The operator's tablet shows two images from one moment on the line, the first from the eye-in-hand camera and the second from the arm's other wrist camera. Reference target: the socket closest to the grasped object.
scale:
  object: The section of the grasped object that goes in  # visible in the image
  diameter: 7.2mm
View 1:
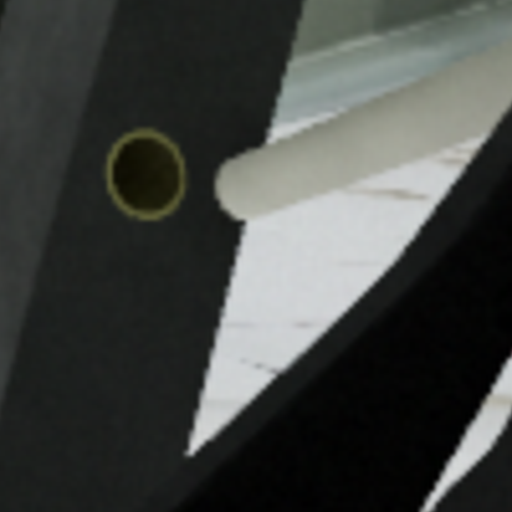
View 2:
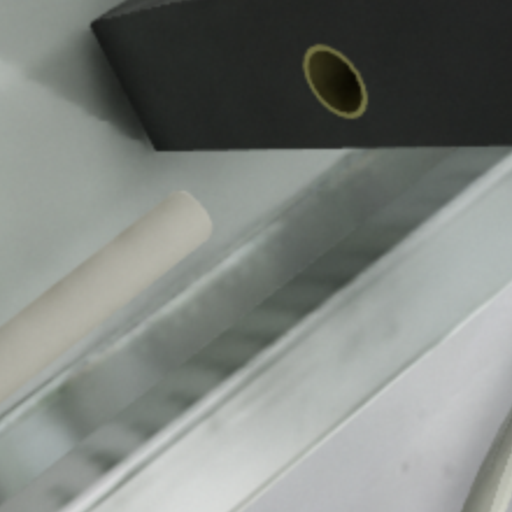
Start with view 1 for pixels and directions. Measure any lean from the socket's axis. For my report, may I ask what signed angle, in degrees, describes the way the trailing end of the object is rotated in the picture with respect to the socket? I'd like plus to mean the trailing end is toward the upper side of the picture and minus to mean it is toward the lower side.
+6°

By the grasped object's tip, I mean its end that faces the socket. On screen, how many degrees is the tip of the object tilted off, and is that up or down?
6°, down

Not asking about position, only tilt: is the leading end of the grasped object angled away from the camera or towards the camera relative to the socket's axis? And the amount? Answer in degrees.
1 deg away

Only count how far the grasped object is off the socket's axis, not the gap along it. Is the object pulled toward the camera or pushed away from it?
pulled

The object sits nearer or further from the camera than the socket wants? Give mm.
Nearer, 3.9 mm.

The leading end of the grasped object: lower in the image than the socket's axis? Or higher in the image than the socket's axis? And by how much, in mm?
3.8 mm lower
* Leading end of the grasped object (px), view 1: [242, 189]
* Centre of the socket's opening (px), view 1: [146, 174]
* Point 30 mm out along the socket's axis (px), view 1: [267, 149]
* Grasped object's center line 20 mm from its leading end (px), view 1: [331, 154]
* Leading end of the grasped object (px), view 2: [195, 211]
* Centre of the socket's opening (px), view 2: [334, 82]
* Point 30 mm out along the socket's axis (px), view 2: [166, 200]
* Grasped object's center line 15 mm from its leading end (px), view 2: [102, 284]
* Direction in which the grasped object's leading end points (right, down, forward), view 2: [0.78, -0.59, 0.21]
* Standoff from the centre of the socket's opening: 29.7 mm
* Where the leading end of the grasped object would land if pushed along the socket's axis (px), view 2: [364, 90]
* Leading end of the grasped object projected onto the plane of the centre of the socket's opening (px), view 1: [124, 209]

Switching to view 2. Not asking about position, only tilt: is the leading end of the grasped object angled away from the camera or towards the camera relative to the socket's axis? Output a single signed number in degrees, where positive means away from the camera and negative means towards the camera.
-5

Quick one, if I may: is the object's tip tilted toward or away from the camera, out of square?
Toward
